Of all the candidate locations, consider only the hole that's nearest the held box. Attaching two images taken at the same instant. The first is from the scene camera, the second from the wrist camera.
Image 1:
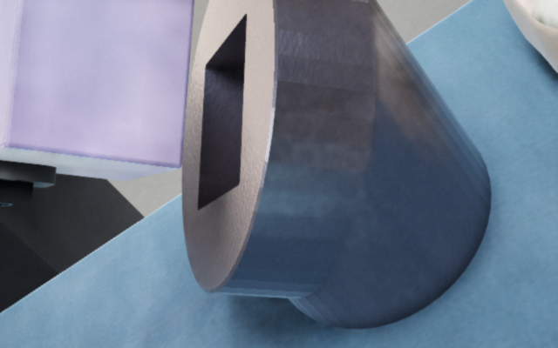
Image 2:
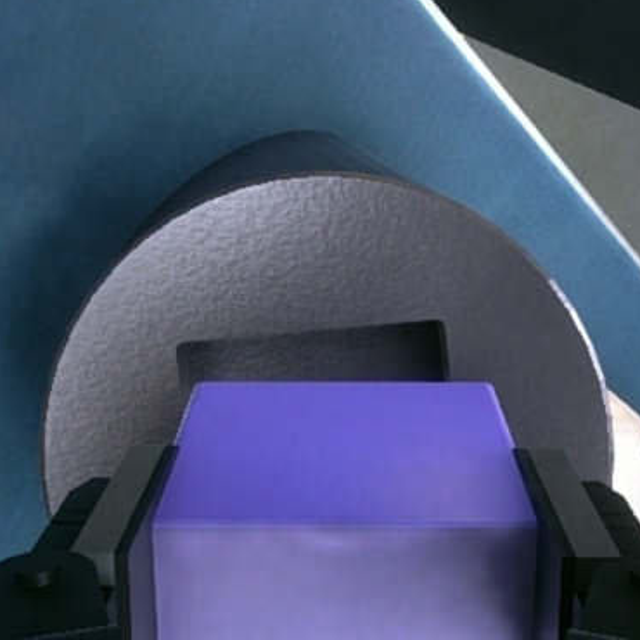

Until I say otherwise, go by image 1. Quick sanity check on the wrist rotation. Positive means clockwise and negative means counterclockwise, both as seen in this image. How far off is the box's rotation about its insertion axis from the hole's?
5.2°
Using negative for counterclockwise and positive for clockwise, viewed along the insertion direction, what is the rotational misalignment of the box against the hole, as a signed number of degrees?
+5.2°
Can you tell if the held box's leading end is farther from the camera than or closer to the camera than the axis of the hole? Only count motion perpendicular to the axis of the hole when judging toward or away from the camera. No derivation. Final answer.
Closer
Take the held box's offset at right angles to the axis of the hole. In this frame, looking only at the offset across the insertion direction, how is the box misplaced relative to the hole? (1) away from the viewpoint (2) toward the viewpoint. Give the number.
2
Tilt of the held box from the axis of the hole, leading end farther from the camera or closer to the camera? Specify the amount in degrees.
9.4° farther
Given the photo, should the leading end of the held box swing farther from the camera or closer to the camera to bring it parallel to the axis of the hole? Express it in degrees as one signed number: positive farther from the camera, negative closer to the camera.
-9.4
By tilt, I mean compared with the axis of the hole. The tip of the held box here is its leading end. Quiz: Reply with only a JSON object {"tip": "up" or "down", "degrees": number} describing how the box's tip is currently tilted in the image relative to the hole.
{"tip": "down", "degrees": 1.9}
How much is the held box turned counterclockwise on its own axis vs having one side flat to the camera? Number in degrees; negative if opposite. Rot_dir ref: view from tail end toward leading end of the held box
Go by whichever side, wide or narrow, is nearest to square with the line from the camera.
11.9
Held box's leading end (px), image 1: (159, 94)
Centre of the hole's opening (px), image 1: (220, 117)
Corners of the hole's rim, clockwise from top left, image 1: (247, 12), (239, 184), (197, 211), (205, 62)
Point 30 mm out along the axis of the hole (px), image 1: (128, 106)
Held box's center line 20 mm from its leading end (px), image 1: (96, 84)
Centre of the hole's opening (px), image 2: (325, 460)
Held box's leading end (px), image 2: (347, 512)
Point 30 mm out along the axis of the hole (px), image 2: (321, 509)
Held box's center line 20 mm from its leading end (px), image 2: (348, 572)
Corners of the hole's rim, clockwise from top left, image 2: (174, 343), (449, 316), (471, 576), (205, 599)
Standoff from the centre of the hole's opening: 21 mm
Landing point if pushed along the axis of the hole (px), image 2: (347, 478)
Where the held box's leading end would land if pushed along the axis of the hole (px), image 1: (224, 102)
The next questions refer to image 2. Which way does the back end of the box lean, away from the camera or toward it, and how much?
Away from the camera, 9.5 degrees.
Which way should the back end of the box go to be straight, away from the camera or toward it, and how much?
Toward the camera, 9.5 degrees.
